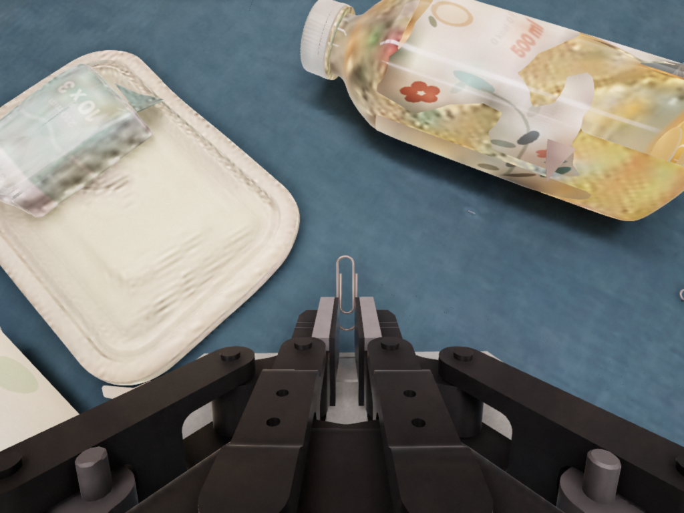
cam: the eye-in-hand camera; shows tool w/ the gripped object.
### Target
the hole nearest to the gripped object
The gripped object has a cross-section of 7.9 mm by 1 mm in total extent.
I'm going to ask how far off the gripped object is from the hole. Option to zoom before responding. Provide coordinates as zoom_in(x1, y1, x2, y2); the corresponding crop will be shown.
zoom_in(280, 220, 430, 370)
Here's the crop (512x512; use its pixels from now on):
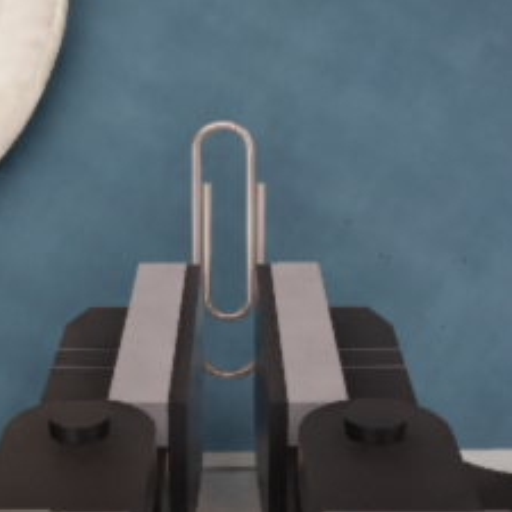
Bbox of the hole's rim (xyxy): [171, 466, 257, 472]
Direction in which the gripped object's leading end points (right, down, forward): [0.01, 0.99, 0.14]

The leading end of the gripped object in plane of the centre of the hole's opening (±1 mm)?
No

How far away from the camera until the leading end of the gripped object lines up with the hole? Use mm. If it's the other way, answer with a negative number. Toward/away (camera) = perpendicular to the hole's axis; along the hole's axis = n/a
-1.6

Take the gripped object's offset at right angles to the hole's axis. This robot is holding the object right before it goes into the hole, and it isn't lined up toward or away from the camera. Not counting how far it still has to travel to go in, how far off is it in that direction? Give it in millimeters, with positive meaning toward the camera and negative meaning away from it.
-1.6 mm
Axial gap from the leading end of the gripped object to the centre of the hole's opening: 9.5 mm
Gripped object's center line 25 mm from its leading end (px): [228, 153]
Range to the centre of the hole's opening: 16.2 cm

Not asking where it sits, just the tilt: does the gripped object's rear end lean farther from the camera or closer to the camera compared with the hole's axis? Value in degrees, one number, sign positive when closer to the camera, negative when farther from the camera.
7

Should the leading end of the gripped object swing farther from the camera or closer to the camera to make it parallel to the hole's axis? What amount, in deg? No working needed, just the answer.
Closer, 7°
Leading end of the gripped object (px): [229, 379]
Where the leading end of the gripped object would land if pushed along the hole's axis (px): [229, 465]
